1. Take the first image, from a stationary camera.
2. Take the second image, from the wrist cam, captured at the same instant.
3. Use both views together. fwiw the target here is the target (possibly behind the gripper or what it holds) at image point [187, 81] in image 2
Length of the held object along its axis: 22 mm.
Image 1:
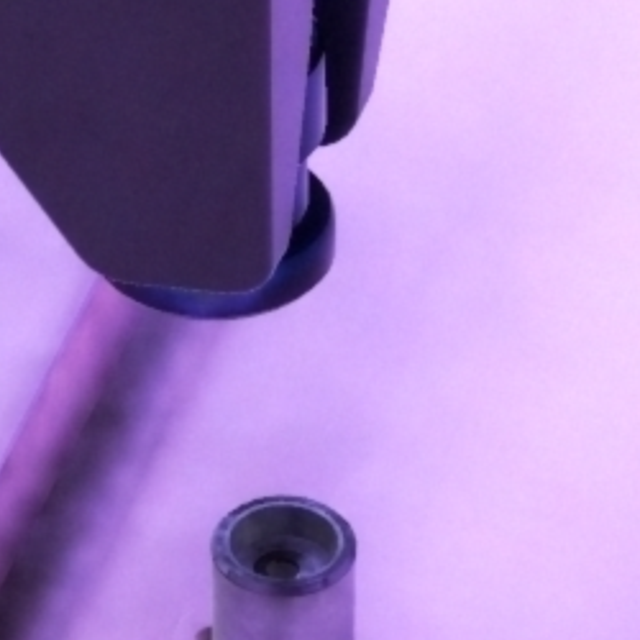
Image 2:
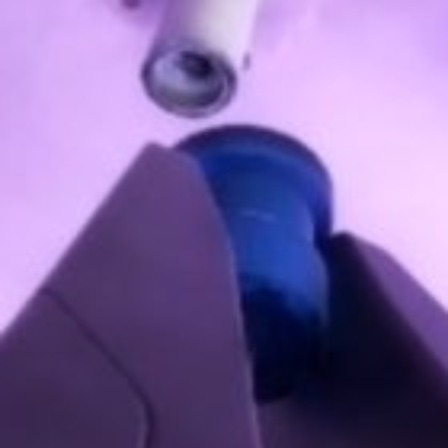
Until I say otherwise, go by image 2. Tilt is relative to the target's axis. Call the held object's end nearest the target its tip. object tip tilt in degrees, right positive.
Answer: -5
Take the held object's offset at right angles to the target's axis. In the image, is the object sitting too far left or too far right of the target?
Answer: Right
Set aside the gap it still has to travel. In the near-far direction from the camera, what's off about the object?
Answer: It's too near the camera.
